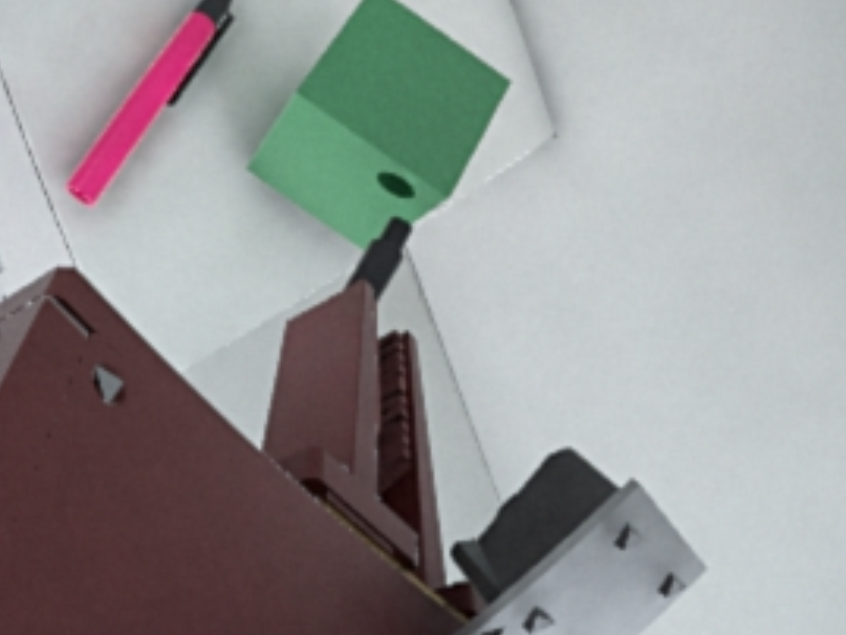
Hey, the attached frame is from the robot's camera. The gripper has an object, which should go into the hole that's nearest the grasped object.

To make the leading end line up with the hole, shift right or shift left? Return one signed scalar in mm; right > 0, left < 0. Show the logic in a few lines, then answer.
Leading end at (401, 225), hole at (395, 185)
Gap along the axis ≈ 9.2 mm
Pushed straight in, it lands at (416, 198)
Its miss has a component of 24.4 px right
Scale that way ≈ 3.79 px/mm
Offset = 24.4 / 3.79 = 6.4 mm
So: -6.4
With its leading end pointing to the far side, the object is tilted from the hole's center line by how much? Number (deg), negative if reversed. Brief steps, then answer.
Leading end at (401, 225)
10 mm back along its center line: (384, 254)
If it were straight, that would be at (383, 256)
The difference has a component of 2.0 px to the near side
At about 1.55 px/mm, that's 2.0 / 1.55 = 1.3 mm
Its tail end leans asin(1.3 / 10) = 7° that way, so its leading end points to the far side
So: 7
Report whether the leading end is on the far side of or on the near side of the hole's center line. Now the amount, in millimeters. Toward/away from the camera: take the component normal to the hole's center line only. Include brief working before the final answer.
Leading end at (401, 225), hole at (395, 185)
Gap along the axis ≈ 9.2 mm
Pushed straight in, it lands at (416, 198)
Its miss has a component of 0.5 px to the far side
Scale that way ≈ 1.75 px/mm
Offset = 0.5 / 1.75 = 0.3 mm
So: far side, 0.3 mm
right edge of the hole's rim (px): (414, 196)
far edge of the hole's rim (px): (391, 194)
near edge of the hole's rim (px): (400, 176)
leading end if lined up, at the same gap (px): (379, 212)
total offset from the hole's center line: 6.5 mm
